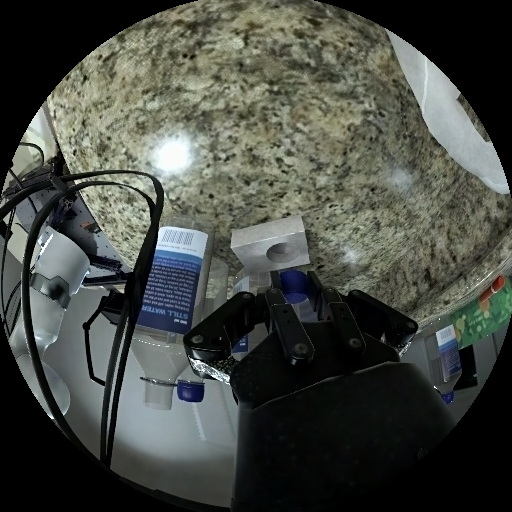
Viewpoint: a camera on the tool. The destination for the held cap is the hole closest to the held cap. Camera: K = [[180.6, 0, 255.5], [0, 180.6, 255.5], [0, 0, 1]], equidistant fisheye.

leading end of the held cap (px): (291, 277)
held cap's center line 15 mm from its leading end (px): (292, 292)
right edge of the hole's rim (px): (300, 251)
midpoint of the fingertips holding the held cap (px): (291, 280)
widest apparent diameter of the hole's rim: 34 px
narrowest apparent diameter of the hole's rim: 20 px
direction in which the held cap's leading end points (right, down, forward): [0.03, -0.80, 0.61]
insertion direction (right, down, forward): [0.00, -0.80, 0.60]
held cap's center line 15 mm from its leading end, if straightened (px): (292, 292)
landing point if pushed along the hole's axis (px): (287, 250)
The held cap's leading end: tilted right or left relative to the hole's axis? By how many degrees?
right, 1°
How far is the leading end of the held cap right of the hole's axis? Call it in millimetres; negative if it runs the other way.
5.1
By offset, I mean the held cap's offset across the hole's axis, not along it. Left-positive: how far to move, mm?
5.1 mm
